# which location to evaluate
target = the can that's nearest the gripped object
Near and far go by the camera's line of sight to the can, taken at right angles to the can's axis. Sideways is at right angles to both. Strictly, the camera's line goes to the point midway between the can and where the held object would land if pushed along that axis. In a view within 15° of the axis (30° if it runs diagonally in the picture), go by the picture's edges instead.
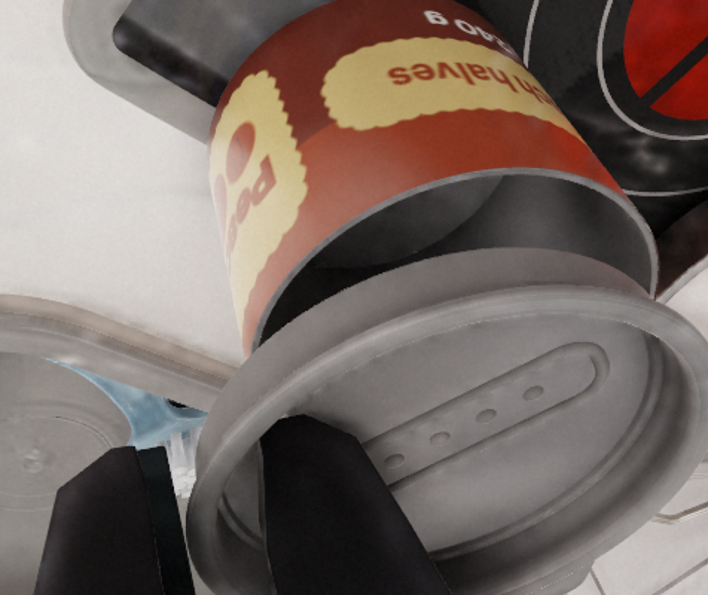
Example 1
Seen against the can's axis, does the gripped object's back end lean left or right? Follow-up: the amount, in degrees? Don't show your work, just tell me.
right, 1°
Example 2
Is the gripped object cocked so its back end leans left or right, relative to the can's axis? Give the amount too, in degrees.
right, 1°
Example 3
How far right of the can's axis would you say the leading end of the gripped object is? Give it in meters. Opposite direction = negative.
-0.0075
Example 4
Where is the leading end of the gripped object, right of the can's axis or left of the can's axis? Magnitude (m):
left, 0.0075 m
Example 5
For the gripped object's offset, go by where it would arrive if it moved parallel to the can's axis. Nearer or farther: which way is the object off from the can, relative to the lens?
Nearer
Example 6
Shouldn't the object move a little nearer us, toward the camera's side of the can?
No
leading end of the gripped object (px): (435, 429)
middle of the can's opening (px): (457, 341)
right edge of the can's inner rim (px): (652, 262)
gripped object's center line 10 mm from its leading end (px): (462, 494)
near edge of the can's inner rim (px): (402, 198)
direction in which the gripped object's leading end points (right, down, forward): [-0.22, -0.68, 0.70]
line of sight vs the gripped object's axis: 56°
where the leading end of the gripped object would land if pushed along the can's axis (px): (389, 309)
